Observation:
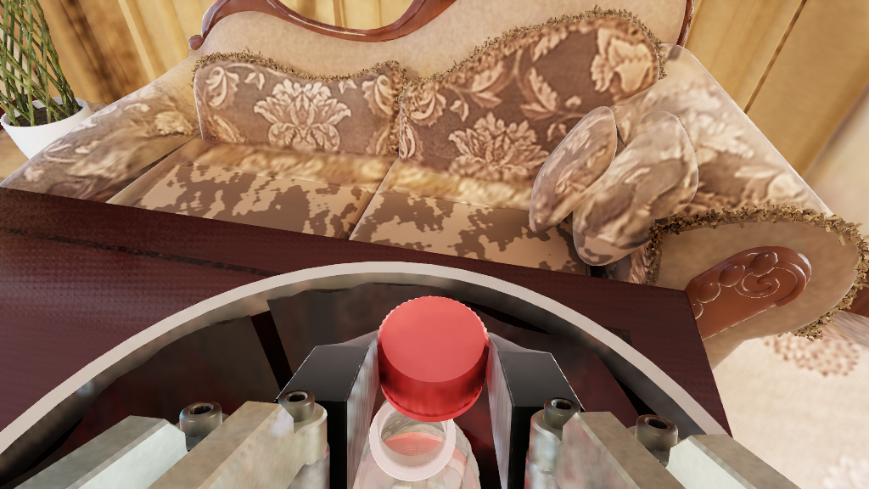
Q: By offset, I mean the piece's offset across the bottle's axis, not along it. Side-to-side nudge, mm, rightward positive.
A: -6.1 mm
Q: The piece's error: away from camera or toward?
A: Toward the camera.
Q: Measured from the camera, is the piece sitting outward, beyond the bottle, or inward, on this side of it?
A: Inward
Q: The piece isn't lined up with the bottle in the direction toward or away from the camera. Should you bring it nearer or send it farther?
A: Farther
